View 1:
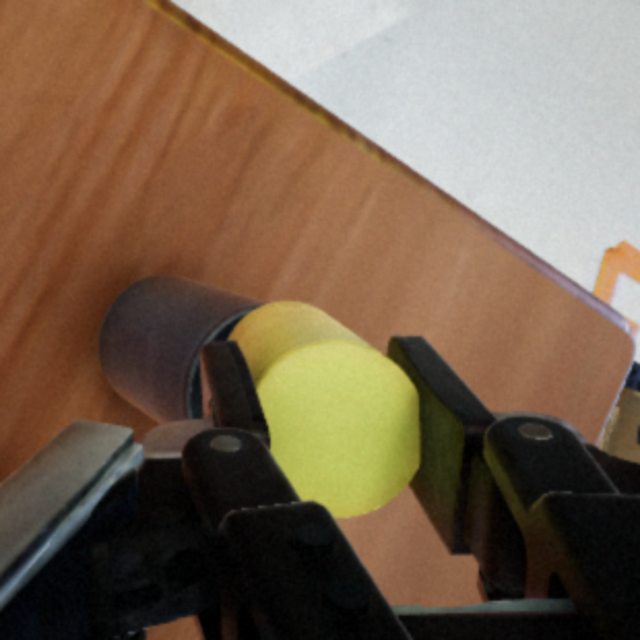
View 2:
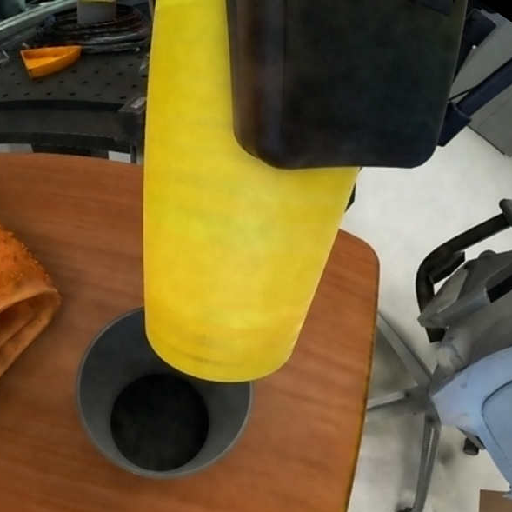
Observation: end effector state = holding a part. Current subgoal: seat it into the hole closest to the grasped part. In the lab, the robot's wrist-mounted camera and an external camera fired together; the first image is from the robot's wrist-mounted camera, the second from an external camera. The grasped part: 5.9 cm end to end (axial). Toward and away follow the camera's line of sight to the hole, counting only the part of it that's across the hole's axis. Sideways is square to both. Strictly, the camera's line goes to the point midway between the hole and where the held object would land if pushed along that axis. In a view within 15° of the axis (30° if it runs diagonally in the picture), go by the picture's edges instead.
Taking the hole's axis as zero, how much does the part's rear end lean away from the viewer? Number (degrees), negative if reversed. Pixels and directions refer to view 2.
23.7
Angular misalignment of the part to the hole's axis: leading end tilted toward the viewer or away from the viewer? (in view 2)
toward
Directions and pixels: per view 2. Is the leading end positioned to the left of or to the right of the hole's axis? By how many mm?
right, 6.9 mm
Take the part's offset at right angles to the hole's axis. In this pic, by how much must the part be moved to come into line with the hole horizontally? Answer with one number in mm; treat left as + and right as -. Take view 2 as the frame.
+6.9 mm
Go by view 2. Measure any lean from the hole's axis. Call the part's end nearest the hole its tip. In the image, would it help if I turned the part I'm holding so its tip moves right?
No
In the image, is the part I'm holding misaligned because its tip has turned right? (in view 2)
Yes
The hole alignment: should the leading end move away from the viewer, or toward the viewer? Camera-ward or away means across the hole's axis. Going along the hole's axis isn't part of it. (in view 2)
toward
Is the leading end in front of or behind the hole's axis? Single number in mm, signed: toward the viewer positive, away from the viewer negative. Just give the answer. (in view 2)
-10.7
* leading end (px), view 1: (287,364)
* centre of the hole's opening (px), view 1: (263,390)
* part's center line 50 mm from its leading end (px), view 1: (326,416)
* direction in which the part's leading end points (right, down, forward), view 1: [0.07, -0.03, 1.00]
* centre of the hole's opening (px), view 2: (165,386)
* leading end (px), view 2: (221,326)
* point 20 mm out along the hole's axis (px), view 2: (170,360)
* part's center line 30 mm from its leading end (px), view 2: (246,181)
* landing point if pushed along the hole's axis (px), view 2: (206,355)
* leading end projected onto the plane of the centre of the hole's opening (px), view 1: (245,347)
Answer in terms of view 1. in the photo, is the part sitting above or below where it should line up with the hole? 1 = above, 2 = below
1
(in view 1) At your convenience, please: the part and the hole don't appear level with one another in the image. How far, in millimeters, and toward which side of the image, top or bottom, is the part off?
Toward the top, 8.1 mm
